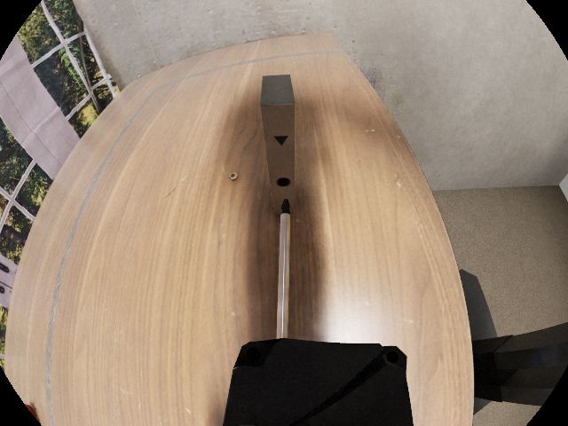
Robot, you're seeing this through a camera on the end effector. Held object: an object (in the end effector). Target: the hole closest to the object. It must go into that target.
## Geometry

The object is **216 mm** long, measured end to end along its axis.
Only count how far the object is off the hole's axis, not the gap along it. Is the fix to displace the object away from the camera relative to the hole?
Yes

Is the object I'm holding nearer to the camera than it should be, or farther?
It's nearer than it should be.

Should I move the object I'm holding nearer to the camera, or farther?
I should move it farther.

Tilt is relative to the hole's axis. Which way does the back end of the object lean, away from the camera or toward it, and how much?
Away from the camera, 8 degrees.

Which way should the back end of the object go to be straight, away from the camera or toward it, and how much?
Toward the camera, 8 degrees.

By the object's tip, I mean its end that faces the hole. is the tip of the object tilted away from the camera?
no

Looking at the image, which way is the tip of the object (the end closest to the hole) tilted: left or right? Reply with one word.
right
